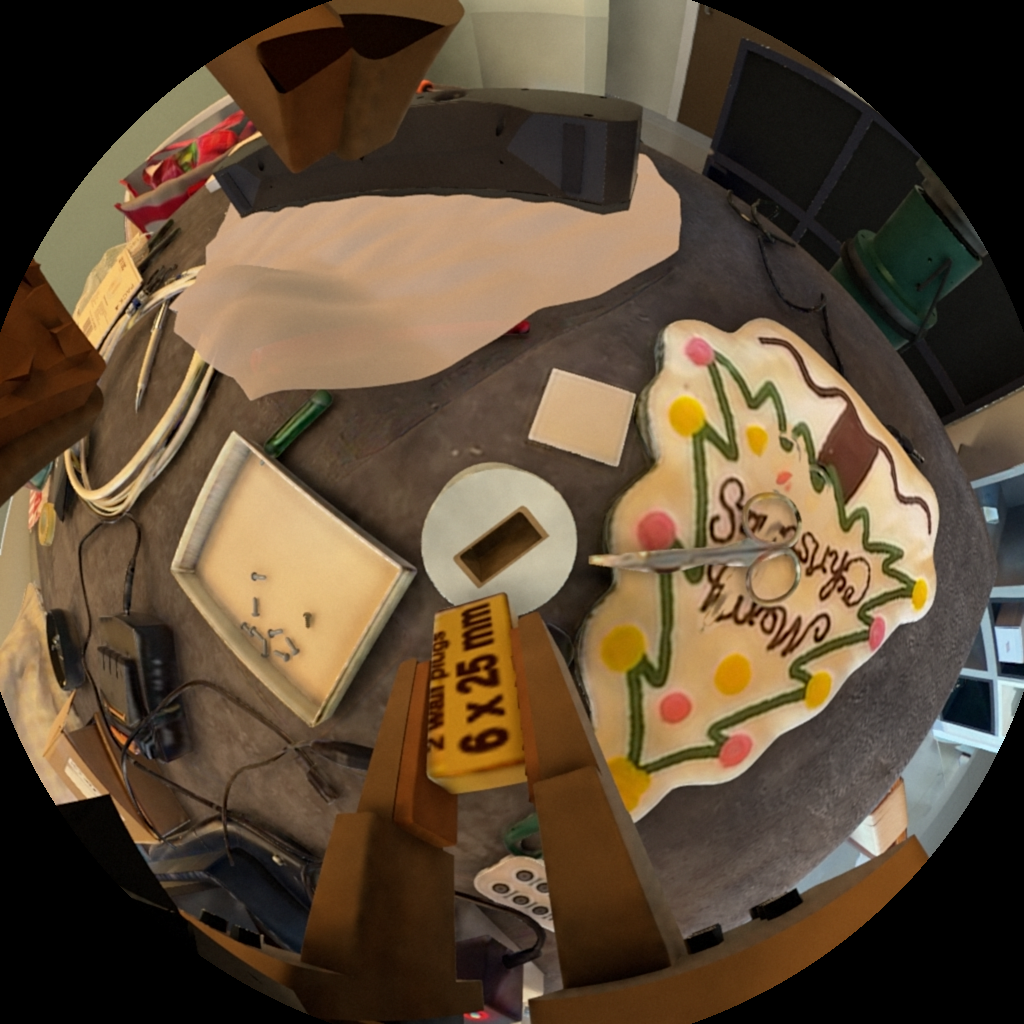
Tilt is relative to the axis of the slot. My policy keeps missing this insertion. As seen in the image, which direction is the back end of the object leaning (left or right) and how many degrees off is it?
Left, 2.4 degrees

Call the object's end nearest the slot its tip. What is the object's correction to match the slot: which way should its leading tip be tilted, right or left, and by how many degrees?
Left, 2.4 degrees

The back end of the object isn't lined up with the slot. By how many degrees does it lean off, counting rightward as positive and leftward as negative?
-2.4°

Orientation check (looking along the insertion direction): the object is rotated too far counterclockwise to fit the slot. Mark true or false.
False

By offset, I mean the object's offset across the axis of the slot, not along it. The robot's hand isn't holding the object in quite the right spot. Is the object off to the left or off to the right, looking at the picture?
It's off to the left.

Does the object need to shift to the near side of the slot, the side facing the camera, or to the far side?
near

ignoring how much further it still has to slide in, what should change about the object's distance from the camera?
make it closer

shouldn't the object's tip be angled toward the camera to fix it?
no

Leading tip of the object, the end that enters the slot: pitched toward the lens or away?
Toward the lens

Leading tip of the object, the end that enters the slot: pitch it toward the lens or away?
Away

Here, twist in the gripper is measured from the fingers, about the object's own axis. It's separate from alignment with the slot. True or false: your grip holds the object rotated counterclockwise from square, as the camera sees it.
False

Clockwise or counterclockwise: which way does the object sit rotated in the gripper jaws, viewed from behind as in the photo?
Clockwise
